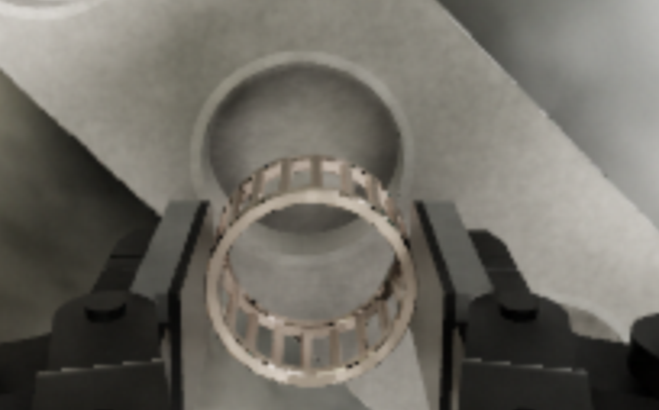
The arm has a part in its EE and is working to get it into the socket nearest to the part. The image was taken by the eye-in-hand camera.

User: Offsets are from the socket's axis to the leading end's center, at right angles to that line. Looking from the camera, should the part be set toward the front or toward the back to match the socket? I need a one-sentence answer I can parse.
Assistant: It should be set toward the front.
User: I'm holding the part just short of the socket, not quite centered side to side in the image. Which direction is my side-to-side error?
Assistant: Rightward.
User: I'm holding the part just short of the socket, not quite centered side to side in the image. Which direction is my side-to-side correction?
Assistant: Leftward.
